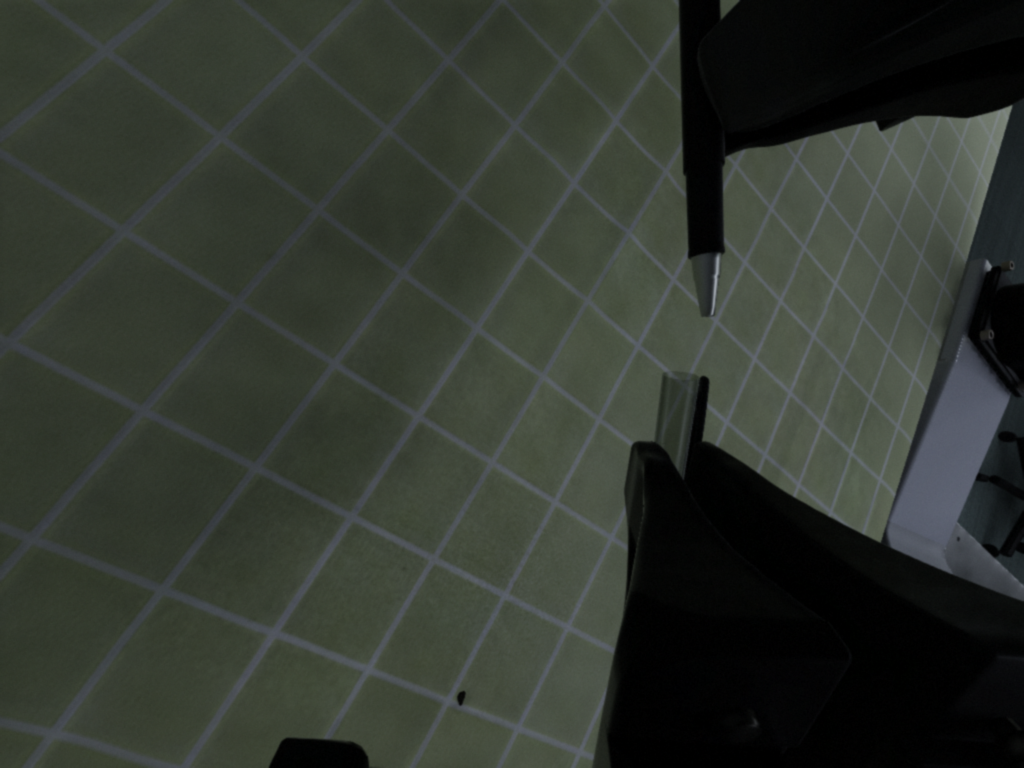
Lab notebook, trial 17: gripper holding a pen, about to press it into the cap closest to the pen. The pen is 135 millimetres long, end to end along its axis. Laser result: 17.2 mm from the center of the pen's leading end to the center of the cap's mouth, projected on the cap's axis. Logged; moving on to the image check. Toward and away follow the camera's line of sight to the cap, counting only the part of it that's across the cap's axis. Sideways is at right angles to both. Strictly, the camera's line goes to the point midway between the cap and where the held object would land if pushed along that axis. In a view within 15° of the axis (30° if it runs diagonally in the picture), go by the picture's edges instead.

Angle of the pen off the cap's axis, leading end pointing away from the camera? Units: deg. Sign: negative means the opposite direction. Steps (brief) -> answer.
If it were straight, the pen would be seen about 85° from end-on
It's seen about 93° from end-on
Its tail end leans 93 - 85 = 8° further from the camera, so its leading end points nearer to the camera
So: -8
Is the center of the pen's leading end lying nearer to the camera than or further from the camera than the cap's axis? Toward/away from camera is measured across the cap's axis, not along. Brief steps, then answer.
Leading end at (707, 316), cap at (680, 375)
Gap along the axis ≈ 17.2 mm
Pushed straight in, it lands at (697, 380)
Its miss has a component of 2.8 px nearer to the camera
Scale that way ≈ 0.86 px/mm
Offset = 2.8 / 0.86 = 3.3 mm
So: Nearer
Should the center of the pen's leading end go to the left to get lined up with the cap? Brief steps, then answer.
Leading end at (707, 316), cap at (680, 375)
Gap along the axis ≈ 17.2 mm
Pushed straight in, it lands at (697, 380)
Its miss has a component of 17.6 px to the right
Scale that way ≈ 3.96 px/mm
Offset = 17.6 / 3.96 = 4.4 mm
So: Yes
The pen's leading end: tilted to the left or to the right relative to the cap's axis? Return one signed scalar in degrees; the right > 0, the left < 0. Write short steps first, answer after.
Leading end at (707, 316)
50 mm back along its center line: (702, 112)
If it were straight, that would be at (743, 88)
The difference has a component of 39.3 px to the left
At about 4.86 px/mm, that's 39.3 / 4.86 = 8.1 mm
Its tail end leans asin(8.1 / 50) = 9° that way, so its leading end points to the right
So: 9
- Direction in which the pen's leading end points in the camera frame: [0.07, 0.99, 0.08]
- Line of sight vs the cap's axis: 76 degrees
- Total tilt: 13 degrees
